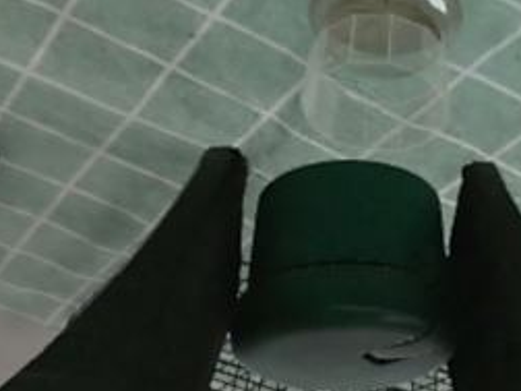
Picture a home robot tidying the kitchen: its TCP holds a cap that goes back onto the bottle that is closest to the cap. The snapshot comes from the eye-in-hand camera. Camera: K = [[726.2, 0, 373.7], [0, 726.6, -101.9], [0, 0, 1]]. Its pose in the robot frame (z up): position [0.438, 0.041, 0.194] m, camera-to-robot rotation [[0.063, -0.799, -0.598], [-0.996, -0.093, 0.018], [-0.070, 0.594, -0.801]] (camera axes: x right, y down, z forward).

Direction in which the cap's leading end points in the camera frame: [-0.01, -0.65, 0.76]
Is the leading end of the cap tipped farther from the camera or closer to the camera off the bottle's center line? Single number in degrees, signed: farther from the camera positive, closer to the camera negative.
-4
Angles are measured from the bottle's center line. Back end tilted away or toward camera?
away
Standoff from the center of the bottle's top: 23.8 mm
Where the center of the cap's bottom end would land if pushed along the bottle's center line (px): (360, 99)
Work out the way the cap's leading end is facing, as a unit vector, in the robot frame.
[0.06, 0.08, -0.99]
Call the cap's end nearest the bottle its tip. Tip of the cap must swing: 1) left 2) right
2
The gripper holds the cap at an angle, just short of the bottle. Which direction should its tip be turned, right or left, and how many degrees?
Right, 5 degrees
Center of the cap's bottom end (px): (349, 206)
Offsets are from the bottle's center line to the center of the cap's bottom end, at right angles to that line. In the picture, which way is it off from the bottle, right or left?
left
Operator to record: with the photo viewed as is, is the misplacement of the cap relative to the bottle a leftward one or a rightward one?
Leftward
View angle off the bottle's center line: 53 degrees
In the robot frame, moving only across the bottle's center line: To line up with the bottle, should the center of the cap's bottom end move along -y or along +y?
-y
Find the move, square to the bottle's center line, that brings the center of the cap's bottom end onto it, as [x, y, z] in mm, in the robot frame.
[-2.9, -3.3, 0.0]
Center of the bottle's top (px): (375, 110)
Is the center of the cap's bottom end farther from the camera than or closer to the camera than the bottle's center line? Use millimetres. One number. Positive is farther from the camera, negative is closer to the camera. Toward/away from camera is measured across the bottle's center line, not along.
-2.9
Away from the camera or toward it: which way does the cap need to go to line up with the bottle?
away
